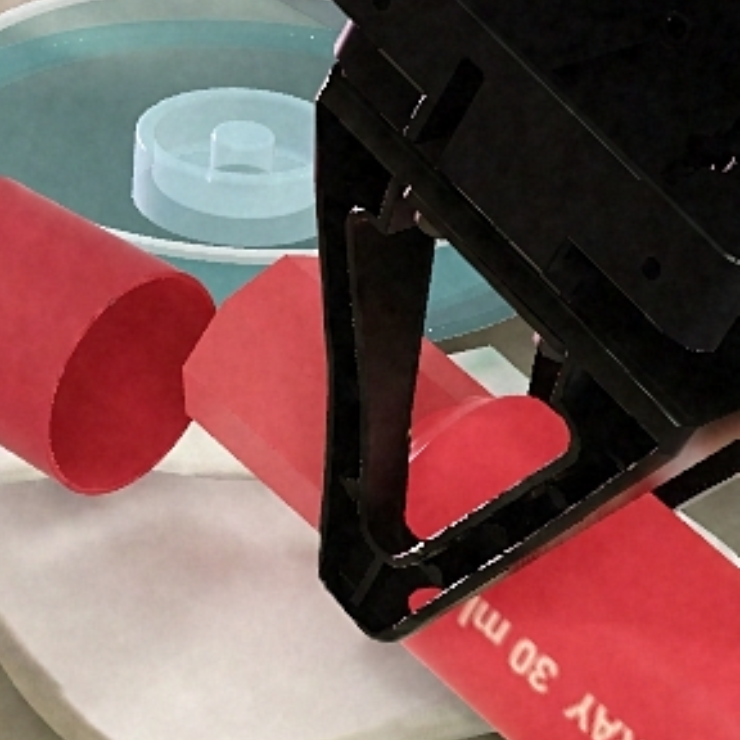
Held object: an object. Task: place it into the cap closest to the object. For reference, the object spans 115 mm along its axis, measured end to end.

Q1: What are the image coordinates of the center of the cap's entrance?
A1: (133, 384)
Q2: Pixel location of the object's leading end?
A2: (257, 334)
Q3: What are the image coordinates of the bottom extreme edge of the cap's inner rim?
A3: (75, 485)
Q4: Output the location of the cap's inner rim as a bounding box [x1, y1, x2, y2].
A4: [50, 278, 214, 489]
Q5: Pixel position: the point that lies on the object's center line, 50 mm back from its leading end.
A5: (521, 565)
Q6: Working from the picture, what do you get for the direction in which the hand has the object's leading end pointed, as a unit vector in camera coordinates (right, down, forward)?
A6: [-0.62, -0.59, 0.52]
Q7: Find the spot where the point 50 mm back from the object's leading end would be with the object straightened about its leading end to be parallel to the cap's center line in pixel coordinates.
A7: (544, 494)
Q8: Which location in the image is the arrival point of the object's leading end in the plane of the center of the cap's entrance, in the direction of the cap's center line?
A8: (177, 290)
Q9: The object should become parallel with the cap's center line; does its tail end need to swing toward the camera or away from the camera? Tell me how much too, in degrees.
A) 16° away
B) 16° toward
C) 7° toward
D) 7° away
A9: C
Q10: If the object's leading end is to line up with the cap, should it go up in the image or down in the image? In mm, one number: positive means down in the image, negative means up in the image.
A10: 14
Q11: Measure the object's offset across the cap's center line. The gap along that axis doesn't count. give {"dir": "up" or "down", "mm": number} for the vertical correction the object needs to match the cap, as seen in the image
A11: {"dir": "down", "mm": 14}
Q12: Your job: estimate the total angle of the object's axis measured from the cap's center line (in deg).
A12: 13°
